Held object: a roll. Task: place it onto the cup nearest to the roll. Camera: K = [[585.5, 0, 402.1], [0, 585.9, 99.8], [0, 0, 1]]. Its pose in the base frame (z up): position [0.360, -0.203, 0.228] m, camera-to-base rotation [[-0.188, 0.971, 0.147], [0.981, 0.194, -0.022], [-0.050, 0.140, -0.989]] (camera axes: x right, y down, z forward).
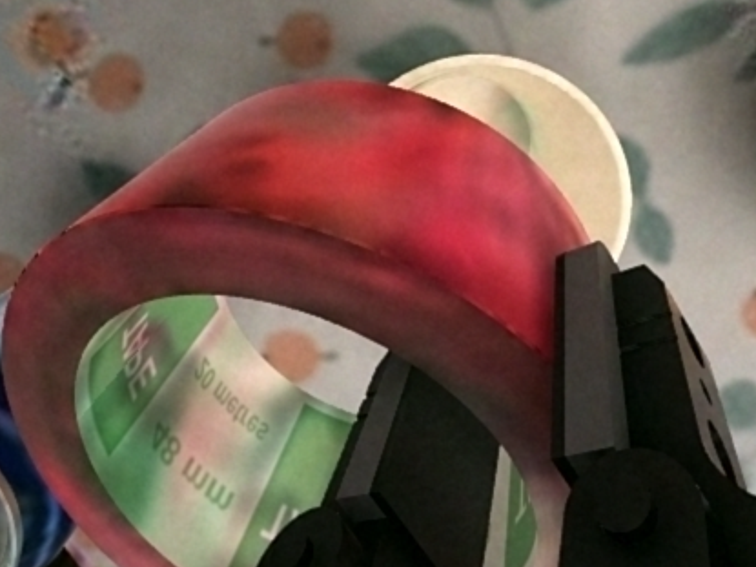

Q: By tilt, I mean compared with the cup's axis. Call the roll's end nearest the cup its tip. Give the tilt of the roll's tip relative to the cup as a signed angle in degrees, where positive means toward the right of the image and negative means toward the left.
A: +11°
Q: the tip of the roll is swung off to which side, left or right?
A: right
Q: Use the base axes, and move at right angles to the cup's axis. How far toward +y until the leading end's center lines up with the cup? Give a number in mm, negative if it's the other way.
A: 23.4
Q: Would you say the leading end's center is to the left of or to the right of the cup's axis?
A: Left
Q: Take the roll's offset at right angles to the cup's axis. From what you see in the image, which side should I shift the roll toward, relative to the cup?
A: The right
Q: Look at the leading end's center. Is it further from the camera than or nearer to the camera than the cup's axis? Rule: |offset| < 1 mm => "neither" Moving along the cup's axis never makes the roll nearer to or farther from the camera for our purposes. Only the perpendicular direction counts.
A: Further
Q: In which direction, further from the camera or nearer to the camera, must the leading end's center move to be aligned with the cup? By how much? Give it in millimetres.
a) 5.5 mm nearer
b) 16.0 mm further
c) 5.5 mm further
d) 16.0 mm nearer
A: d
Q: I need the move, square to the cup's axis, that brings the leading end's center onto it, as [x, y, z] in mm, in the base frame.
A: [-20.3, 23.4, 0.0]
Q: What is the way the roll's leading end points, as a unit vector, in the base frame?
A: [-0.27, 0.15, -0.95]
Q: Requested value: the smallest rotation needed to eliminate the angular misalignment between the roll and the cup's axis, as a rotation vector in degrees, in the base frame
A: [-9, -16, 0]
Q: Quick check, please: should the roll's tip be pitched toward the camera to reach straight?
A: No
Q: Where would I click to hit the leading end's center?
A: (367, 296)
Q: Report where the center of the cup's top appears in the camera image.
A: (479, 206)
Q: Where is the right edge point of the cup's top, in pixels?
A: (633, 211)
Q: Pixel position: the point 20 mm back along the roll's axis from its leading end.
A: (337, 363)
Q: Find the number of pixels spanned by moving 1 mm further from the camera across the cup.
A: 3.8
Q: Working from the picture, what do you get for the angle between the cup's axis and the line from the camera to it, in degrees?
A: 19
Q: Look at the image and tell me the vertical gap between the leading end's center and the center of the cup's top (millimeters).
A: 19.5
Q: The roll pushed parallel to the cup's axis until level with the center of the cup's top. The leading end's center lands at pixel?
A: (375, 261)
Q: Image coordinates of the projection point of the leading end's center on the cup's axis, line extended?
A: (485, 234)
